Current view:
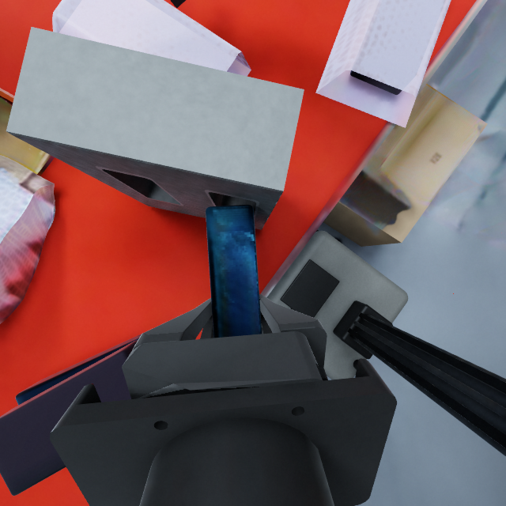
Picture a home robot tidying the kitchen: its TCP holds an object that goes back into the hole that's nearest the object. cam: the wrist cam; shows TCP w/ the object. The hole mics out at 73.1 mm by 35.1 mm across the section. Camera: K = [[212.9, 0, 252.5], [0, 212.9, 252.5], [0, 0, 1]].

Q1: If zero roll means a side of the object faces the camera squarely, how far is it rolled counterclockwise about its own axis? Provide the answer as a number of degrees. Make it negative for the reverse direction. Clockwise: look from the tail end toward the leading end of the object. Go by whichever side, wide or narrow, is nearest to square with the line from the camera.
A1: 2
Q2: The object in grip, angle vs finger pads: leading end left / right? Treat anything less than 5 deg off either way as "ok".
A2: ok
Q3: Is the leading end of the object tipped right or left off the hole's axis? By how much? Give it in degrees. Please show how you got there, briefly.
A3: Leading end at (231, 214)
50 mm back along its center line: (235, 272)
If it were straight, that would be at (219, 271)
The difference has a component of 15.8 px right
At about 1.18 px/mm, that's 15.8 / 1.18 = 13.4 mm
Its tail end leans asin(13.4 / 50) = 16° that way, so its leading end points left
Final answer: Left, 16 deg
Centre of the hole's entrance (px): (234, 208)
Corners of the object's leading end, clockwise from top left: (205, 205), (252, 203), (248, 219), (217, 221)
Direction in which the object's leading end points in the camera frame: [-0.07, -1.00, 0.00]
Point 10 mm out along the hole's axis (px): (232, 219)
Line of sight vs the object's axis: 79 deg
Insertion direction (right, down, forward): [0.20, -0.98, 0.03]
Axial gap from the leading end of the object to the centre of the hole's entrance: 5.8 mm
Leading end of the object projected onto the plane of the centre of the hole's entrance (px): (232, 207)
